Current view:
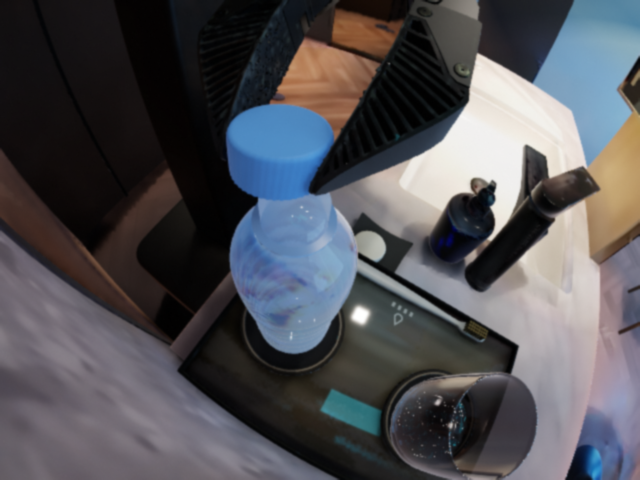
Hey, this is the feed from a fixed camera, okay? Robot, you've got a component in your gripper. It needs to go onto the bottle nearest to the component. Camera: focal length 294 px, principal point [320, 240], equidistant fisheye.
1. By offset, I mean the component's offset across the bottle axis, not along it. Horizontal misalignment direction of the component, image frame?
left
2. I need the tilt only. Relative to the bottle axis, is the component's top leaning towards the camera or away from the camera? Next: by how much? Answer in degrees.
5.5 degrees away
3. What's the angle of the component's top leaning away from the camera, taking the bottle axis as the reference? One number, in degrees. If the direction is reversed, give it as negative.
+5.5
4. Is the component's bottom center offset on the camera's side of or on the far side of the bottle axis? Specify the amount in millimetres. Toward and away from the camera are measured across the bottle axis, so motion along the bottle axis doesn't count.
2.5 mm to the far side
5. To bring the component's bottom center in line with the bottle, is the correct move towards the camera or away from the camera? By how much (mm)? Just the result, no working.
2.5 mm towards
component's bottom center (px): [278, 165]
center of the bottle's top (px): [294, 200]
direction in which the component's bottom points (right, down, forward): [-0.13, 0.59, 0.80]
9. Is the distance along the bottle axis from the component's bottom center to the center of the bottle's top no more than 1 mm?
no
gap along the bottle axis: 14.5 mm
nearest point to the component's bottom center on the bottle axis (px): [295, 170]
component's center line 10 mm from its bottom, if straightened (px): [277, 140]
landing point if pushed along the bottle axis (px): [279, 194]
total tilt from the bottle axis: 6.4 degrees
